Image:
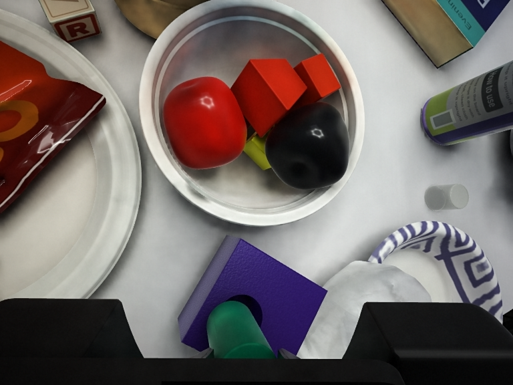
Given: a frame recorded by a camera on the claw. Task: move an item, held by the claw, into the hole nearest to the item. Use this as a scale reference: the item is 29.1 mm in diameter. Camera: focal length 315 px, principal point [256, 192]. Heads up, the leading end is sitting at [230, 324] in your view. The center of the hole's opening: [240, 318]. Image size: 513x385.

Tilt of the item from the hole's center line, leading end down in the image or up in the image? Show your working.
Leading end at [230, 324]
30 mm back along its center line: [237, 346]
If it were straight, that would be at [241, 342]
The difference has a component of 4.3 px down in the image
At about 1.97 px/mm, that's 4.3 / 1.97 = 2.2 mm
Its tail end leans asin(2.2 / 30) = 4° that way, so its leading end points up in the image
So: Up
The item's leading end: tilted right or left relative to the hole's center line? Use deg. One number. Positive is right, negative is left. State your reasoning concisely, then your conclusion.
Leading end at [230, 324]
30 mm back along its center line: [237, 346]
If it were straight, that would be at [241, 342]
The difference has a component of 3.7 px left
At about 1.86 px/mm, that's 3.7 / 1.86 = 2.0 mm
Its tail end leans asin(2.0 / 30) = 4° that way, so its leading end points right
So: 4
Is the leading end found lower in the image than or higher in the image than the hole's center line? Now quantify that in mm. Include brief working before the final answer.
Leading end at [230, 324], hole at [240, 318]
Gap along the axis ≈ 1.5 mm
Pushed straight in, it lands at [229, 323]
Its miss has a component of 3.5 px down in the image
Scale that way ≈ 1.64 px/mm
Offset = 3.5 / 1.64 = 2.1 mm
So: Lower, 2.1 mm
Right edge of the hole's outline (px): [262, 316]
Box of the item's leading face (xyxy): [206, 300, 252, 347]
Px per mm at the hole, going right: 1.6
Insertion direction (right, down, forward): [-0.28, 0.08, 0.96]
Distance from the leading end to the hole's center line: 7.0 mm
